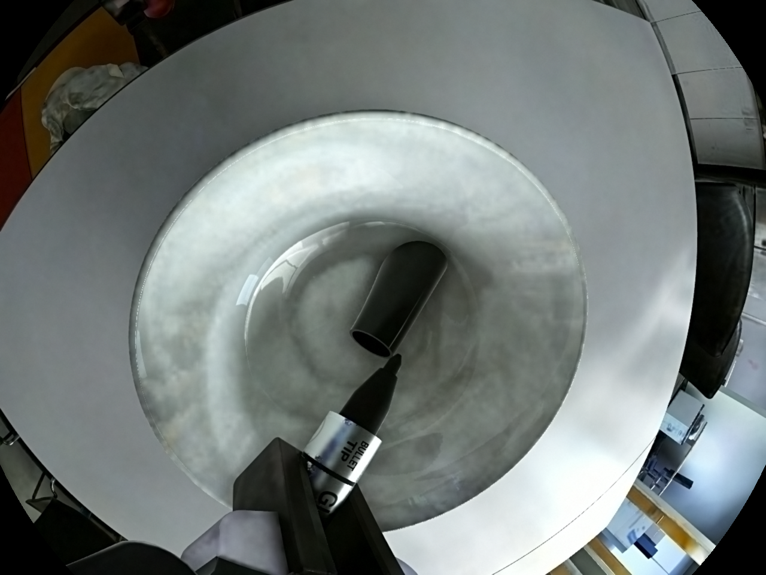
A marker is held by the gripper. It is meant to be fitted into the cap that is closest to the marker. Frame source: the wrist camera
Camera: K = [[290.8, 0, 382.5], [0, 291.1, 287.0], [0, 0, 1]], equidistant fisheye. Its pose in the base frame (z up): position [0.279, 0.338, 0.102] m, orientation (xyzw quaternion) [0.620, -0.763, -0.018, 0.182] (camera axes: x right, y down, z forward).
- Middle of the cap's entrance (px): (370, 344)
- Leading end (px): (399, 354)
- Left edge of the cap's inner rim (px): (352, 333)
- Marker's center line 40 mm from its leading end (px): (321, 479)
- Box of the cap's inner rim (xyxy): [352, 331, 389, 356]
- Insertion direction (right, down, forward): [0.48, -0.73, 0.49]
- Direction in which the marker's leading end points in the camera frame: [0.49, -0.70, 0.53]
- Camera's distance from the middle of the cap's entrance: 9.0 cm
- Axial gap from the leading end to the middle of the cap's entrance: 1 mm
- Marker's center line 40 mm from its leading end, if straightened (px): (324, 479)
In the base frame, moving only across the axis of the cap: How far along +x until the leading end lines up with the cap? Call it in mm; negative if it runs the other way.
0
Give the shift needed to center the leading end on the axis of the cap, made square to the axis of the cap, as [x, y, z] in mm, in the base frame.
[-0.3, 6.7, -9.7]
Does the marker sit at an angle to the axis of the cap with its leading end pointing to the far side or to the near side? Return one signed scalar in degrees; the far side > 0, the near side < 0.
3
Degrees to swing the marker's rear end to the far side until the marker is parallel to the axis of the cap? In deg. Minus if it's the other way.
3
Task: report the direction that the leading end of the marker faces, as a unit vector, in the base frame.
[0.41, -0.73, -0.54]
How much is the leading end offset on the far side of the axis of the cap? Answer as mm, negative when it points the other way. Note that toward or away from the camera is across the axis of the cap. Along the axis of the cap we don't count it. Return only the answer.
-8
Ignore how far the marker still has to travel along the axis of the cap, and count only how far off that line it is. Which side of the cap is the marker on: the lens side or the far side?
the lens side
